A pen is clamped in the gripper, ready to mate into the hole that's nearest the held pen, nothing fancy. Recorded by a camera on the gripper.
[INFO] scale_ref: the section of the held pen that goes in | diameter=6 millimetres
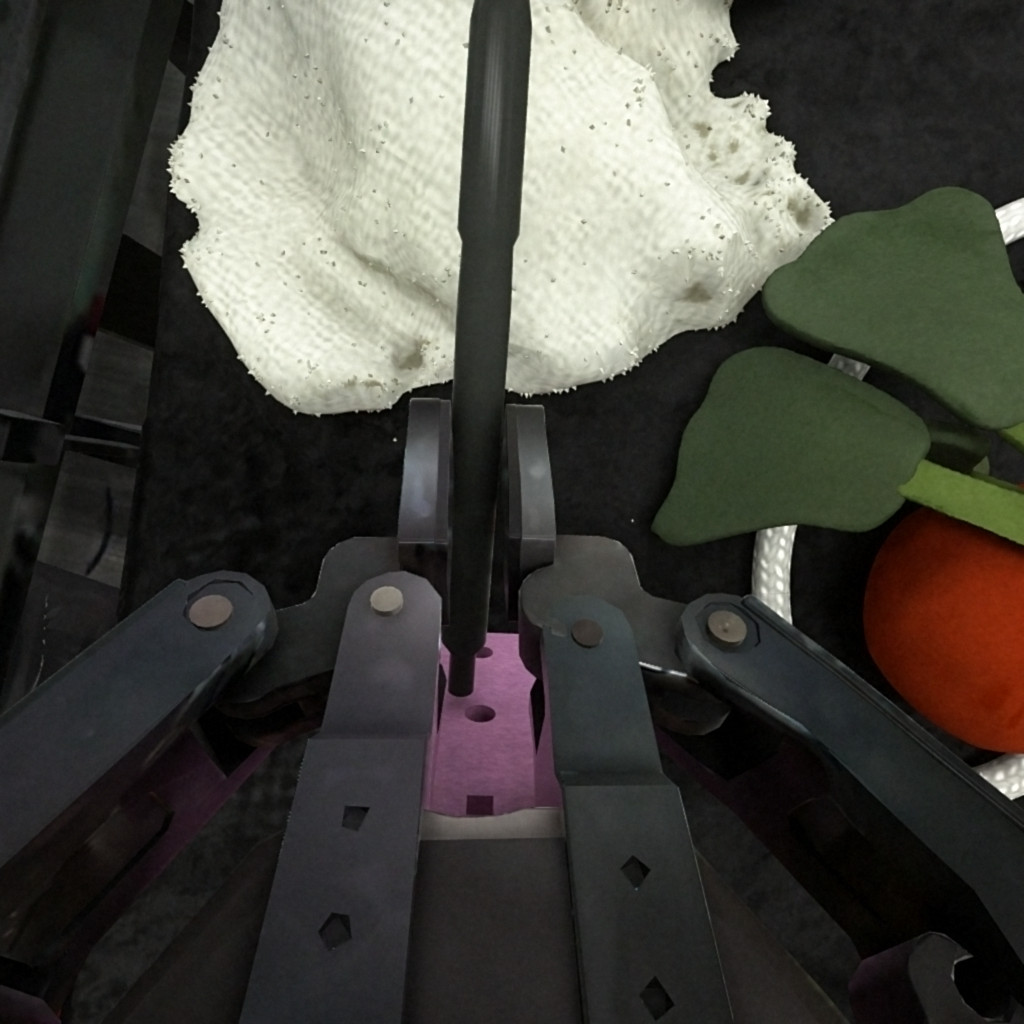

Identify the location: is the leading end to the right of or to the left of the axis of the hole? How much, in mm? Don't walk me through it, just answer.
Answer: 4.8 mm left
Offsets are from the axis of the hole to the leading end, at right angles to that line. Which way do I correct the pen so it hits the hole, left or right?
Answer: right
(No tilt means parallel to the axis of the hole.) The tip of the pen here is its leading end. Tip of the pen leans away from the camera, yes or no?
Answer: Yes
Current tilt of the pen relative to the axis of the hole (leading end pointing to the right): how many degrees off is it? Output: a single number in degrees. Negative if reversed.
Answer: -1
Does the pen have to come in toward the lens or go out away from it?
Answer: in
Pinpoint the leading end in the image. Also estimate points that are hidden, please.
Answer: (460, 688)
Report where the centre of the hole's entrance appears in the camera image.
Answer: (480, 713)
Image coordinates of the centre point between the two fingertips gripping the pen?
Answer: (483, 439)
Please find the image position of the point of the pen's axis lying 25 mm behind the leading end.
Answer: (466, 591)
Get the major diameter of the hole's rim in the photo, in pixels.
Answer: 31
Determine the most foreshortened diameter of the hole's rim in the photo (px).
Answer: 18
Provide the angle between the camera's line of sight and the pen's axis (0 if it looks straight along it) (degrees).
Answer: 54
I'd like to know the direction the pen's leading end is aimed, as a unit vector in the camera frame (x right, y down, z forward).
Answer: [-0.08, 0.93, 0.35]
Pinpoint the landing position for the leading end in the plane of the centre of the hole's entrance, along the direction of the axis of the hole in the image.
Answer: (459, 704)
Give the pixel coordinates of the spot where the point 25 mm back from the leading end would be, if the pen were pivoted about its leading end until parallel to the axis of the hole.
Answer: (466, 586)
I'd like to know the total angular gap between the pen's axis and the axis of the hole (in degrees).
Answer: 5
